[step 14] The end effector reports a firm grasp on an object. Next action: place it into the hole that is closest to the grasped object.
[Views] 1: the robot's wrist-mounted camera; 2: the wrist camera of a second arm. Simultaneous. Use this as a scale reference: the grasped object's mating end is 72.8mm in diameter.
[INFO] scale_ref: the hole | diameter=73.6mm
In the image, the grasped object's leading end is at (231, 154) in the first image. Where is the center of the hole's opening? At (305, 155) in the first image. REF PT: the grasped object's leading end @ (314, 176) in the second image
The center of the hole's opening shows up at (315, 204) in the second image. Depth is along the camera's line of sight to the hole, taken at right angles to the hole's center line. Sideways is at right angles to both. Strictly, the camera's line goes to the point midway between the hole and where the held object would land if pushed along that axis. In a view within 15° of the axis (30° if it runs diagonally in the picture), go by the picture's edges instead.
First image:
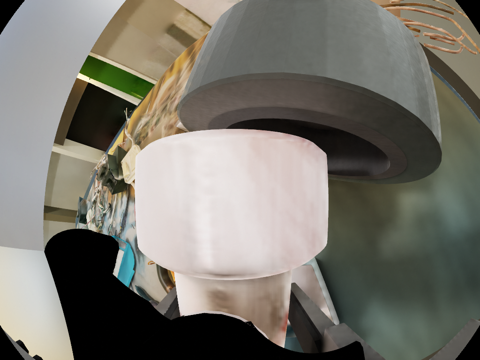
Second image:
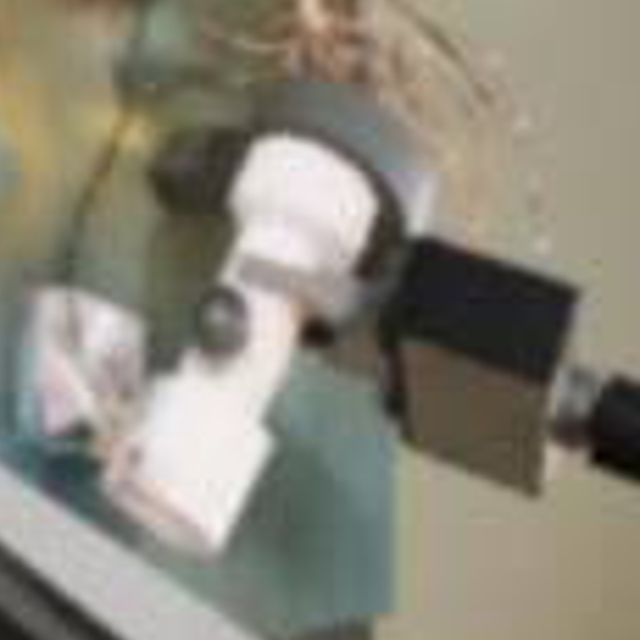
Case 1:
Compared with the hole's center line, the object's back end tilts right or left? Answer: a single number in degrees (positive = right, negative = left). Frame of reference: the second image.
5
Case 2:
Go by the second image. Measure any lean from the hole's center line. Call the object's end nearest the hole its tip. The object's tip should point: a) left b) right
b
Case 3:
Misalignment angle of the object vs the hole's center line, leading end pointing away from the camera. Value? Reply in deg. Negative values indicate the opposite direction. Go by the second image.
-13
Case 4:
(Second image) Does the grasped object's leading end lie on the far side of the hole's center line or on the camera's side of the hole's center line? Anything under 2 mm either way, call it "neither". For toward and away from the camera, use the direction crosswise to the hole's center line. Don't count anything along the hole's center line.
camera's side
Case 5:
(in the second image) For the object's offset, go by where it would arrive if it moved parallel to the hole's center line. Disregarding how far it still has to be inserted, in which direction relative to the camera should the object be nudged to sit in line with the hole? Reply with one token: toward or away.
away
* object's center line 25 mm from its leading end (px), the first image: (231, 217)
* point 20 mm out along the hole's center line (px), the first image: (296, 200)
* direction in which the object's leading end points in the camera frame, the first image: [-0.01, -1.00, 0.05]
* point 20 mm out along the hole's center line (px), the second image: (300, 232)
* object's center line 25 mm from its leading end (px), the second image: (297, 219)
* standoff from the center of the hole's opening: 8.5 mm
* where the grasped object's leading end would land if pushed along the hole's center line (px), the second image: (321, 164)
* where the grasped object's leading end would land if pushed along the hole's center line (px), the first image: (236, 134)
